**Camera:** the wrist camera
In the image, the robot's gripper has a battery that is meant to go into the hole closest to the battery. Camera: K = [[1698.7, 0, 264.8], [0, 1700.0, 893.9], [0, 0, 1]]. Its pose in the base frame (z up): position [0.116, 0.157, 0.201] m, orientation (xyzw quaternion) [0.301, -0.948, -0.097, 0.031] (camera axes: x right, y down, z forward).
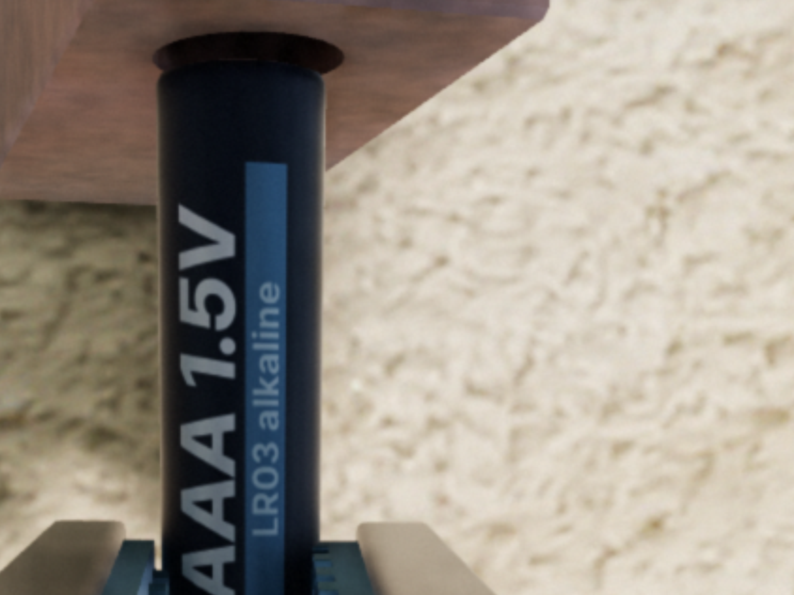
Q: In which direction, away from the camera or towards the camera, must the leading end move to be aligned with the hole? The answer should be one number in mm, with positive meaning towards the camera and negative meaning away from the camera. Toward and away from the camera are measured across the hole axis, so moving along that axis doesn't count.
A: -0.2
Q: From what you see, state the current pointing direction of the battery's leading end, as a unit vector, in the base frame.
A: [0.57, -0.82, 0.06]
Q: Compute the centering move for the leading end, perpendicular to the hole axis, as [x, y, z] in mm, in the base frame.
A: [-0.4, -0.3, -0.2]
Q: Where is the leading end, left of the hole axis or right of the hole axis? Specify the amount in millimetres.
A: Left, 0.5 mm
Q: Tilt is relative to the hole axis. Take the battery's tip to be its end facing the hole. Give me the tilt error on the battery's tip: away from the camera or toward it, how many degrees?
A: Toward the camera, 3°
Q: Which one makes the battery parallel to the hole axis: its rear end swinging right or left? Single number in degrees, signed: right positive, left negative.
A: 1
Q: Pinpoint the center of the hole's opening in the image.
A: (248, 59)
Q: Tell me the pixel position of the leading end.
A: (240, 72)
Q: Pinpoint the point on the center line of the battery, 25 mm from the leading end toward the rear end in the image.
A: (240, 497)
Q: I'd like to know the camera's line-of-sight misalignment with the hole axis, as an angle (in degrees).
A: 76°
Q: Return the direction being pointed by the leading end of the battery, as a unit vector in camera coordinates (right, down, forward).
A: [0.00, -0.97, -0.26]
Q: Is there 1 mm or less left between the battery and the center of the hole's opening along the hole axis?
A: Yes
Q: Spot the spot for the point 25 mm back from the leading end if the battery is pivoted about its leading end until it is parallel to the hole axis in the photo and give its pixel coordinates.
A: (245, 498)
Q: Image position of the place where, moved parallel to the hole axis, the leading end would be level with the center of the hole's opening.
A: (240, 58)
